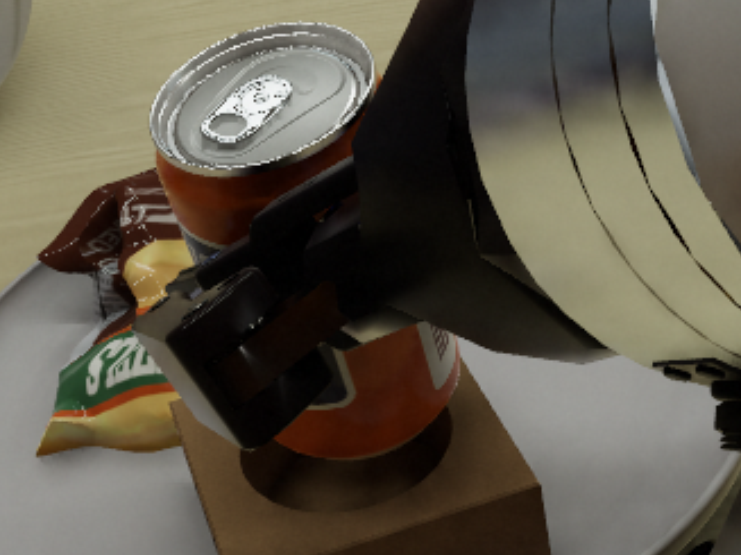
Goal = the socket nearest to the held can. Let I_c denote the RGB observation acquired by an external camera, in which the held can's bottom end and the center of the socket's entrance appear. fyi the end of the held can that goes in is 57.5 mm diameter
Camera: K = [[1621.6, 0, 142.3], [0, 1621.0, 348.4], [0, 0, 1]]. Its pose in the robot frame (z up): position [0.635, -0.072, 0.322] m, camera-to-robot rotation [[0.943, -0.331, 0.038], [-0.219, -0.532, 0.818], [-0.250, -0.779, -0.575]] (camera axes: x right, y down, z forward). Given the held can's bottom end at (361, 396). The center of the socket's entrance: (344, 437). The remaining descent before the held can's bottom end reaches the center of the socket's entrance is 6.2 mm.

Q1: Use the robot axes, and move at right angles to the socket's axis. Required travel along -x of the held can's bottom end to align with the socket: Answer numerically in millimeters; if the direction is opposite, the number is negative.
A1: 8

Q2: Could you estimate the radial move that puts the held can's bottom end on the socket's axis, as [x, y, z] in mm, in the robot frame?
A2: [-8.4, -6.7, 0.0]

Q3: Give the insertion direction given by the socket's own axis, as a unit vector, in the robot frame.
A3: [0.00, 0.00, -1.00]

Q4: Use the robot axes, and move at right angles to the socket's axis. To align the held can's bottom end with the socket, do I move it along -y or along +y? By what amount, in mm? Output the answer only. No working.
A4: -y, 7 mm

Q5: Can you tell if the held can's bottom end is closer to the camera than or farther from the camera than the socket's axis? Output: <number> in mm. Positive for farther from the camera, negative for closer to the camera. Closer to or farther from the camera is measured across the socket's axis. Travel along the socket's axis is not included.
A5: 8

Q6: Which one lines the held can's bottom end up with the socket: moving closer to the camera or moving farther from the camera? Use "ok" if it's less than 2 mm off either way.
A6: Closer

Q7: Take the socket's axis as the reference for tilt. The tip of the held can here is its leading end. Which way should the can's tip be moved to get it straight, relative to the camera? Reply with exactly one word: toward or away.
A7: toward

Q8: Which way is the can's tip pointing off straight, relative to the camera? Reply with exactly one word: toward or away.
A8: away

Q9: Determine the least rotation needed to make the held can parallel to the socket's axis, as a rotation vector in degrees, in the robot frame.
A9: [-6, 5, 0]

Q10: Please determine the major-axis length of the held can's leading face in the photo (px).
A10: 174 px

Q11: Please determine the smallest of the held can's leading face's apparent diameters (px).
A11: 123 px

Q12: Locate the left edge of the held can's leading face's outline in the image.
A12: (278, 419)

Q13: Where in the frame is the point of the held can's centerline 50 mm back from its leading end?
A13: (317, 264)

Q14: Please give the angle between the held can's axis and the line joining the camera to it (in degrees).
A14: 44.4°

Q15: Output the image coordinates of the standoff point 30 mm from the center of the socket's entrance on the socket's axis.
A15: (323, 351)

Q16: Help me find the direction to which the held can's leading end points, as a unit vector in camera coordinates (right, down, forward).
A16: [0.31, 0.69, 0.66]

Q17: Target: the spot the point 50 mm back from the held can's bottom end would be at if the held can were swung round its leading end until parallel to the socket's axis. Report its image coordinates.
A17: (327, 247)

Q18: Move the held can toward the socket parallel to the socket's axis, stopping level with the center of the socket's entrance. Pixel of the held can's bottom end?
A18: (364, 413)
